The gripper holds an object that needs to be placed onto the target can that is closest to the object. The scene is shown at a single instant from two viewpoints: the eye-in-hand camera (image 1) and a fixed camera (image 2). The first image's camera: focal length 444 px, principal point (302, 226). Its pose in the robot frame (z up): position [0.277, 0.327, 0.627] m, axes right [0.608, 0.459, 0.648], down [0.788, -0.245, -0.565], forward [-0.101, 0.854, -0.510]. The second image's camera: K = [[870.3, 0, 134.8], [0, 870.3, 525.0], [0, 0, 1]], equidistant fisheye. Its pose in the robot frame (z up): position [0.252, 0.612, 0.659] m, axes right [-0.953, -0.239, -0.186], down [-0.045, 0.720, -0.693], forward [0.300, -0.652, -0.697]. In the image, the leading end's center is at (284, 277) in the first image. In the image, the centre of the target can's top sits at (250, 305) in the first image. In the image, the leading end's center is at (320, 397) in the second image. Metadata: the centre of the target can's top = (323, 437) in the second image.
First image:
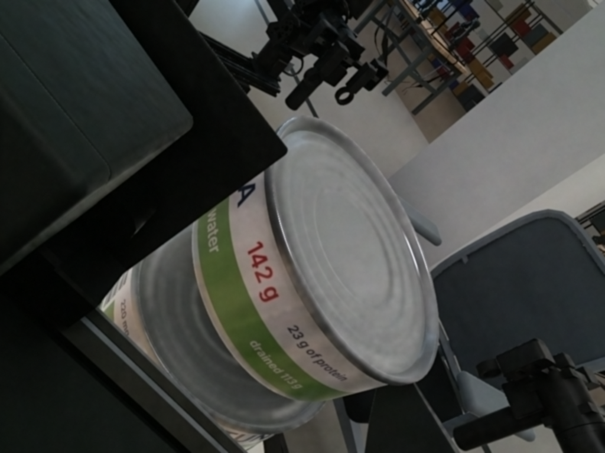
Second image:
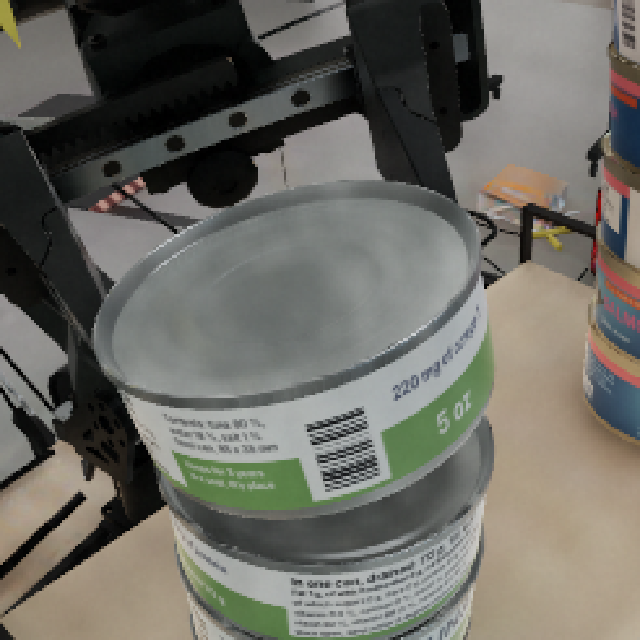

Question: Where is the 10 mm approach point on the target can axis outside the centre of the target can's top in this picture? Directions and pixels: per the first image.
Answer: (268, 291)
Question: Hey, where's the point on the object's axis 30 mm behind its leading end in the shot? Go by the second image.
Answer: (285, 290)
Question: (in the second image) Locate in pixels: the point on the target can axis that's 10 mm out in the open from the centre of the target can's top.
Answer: (321, 405)
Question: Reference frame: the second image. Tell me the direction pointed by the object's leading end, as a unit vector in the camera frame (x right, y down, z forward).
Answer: [0.37, 0.68, 0.63]
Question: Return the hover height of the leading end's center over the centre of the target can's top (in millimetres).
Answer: 16 mm
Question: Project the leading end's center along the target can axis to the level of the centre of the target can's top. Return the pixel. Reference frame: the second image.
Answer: (323, 448)
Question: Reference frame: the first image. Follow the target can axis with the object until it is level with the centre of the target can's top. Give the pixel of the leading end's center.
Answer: (257, 299)
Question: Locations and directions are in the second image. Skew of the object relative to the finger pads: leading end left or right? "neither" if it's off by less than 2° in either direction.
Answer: neither
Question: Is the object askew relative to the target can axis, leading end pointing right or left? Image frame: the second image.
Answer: right
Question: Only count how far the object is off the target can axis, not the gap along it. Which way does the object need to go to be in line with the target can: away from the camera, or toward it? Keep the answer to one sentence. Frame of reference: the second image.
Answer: It needs to go away from the camera.
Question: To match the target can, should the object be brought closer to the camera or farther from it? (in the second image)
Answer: Farther
